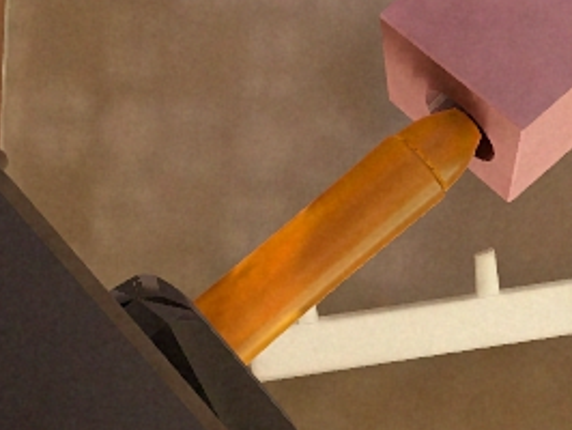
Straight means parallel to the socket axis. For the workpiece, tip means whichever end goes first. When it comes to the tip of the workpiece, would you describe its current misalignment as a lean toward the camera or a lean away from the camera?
Toward
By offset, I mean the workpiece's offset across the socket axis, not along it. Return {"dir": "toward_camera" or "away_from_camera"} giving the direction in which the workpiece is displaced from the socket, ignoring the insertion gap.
{"dir": "toward_camera"}
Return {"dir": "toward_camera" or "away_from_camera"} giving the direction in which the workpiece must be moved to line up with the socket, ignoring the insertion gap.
{"dir": "away_from_camera"}
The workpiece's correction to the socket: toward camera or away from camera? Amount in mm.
Away from camera, 8.3 mm.
